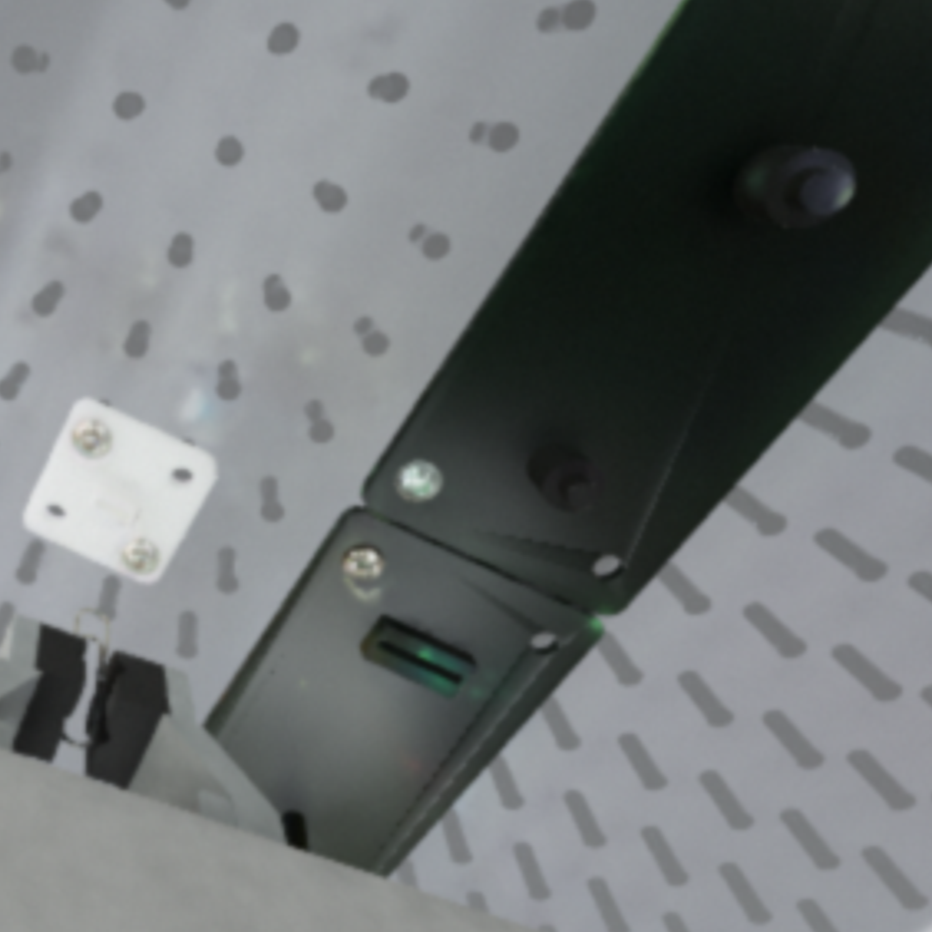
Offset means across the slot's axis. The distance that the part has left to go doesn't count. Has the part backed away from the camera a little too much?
Yes
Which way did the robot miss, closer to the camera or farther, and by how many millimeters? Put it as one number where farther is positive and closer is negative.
+6 mm
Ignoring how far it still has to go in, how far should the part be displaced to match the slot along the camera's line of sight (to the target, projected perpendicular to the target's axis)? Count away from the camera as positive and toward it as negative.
-6 mm
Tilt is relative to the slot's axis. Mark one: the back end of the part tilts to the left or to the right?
right
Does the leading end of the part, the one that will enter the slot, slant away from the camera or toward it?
toward
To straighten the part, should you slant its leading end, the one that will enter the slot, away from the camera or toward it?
away
